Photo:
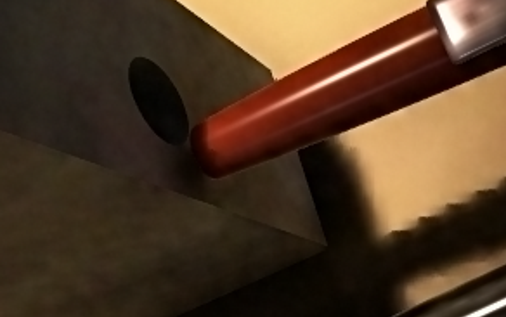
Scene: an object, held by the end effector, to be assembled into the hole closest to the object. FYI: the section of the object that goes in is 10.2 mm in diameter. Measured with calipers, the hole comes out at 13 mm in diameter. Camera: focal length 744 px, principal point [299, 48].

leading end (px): [202, 153]
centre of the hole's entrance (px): [159, 100]
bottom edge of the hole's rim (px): [182, 144]
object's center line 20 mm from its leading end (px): [339, 91]
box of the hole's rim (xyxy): [128, 56, 188, 146]
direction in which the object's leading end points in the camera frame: [-0.88, 0.42, 0.21]
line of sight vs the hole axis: 65°
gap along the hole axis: 2 mm
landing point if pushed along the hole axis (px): [191, 159]
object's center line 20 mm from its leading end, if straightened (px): [336, 86]

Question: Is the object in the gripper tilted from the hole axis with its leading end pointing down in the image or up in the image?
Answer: up

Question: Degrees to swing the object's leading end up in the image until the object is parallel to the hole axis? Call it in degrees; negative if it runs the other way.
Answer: -2

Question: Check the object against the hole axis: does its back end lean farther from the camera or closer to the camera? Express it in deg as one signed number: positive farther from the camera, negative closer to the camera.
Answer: +2
